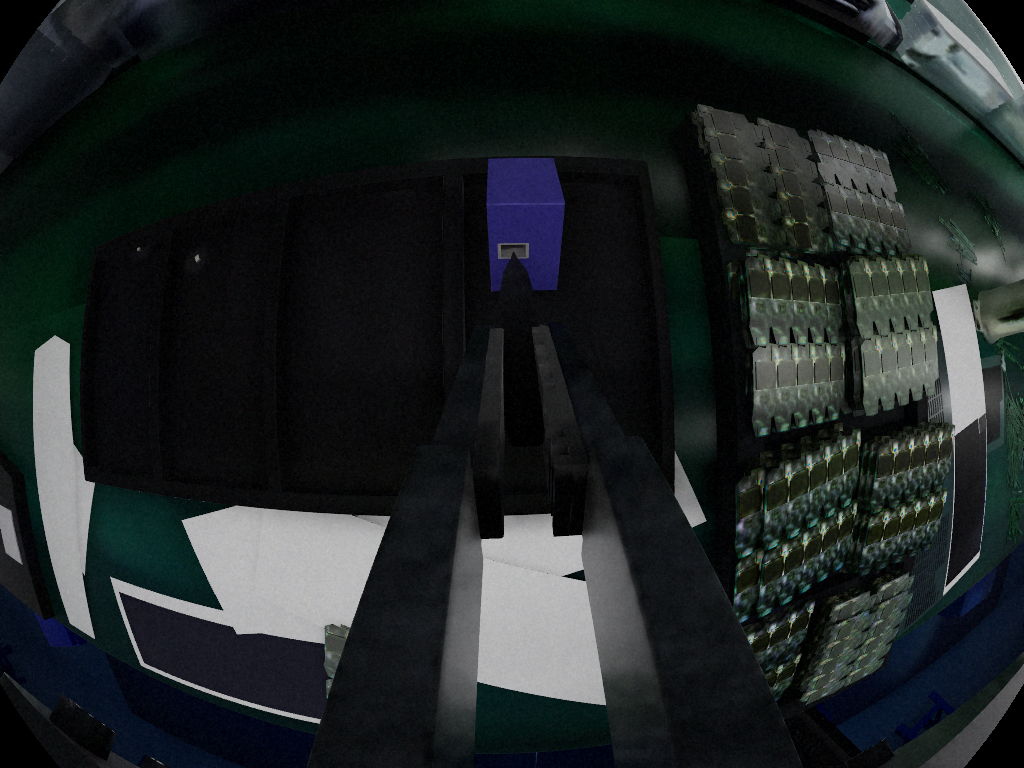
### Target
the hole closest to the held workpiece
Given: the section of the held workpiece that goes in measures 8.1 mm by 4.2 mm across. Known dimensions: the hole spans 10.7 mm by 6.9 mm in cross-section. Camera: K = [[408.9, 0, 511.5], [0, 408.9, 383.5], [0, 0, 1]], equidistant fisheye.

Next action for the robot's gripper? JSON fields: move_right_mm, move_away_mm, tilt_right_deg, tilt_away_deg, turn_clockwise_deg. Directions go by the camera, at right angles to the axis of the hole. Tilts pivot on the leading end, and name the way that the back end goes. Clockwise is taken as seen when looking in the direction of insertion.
{"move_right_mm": -0.1, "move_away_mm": 2.8, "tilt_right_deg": 0, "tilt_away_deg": 24, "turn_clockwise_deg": 1}

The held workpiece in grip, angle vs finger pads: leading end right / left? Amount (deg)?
right, 1°
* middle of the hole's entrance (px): (513,250)
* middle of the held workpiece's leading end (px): (513,253)
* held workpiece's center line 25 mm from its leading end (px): (514,270)
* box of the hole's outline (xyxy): [500, 244, 525, 257]
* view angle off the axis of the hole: 37°
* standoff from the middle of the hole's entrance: 5.7 mm
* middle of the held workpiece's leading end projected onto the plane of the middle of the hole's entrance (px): (513,245)
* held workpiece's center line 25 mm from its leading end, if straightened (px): (515,294)
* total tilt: 24°
